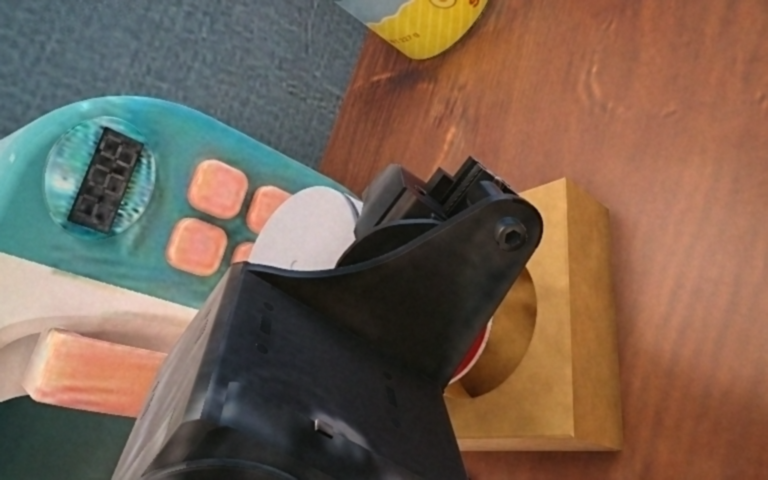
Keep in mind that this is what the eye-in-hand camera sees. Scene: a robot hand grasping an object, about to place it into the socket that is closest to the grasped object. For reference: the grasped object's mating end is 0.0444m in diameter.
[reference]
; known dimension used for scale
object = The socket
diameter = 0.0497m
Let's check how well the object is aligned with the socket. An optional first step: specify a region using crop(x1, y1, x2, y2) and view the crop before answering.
crop(180, 70, 590, 480)
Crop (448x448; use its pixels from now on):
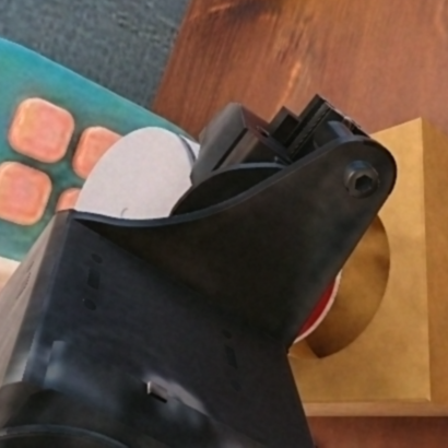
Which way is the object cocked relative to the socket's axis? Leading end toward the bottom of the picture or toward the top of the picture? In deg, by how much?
0°
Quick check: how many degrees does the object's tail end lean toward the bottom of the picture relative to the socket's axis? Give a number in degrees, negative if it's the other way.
0
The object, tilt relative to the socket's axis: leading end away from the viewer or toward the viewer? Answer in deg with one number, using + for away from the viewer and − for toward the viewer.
5
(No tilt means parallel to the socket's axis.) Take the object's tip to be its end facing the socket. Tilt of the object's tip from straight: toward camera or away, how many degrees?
Away, 5°
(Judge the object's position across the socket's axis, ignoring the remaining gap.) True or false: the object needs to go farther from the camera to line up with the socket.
False
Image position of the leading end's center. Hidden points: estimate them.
(280, 273)
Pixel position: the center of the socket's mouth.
(316, 271)
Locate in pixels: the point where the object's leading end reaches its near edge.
(338, 296)
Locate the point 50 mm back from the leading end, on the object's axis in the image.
(155, 225)
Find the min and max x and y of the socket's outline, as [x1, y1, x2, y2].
[254, 190, 390, 359]
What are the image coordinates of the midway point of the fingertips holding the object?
(180, 223)
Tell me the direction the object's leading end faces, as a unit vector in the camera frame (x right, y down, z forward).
[0.67, 0.32, 0.67]
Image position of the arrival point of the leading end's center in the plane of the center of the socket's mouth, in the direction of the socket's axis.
(290, 276)
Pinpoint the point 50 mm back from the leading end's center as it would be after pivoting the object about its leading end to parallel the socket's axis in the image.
(146, 221)
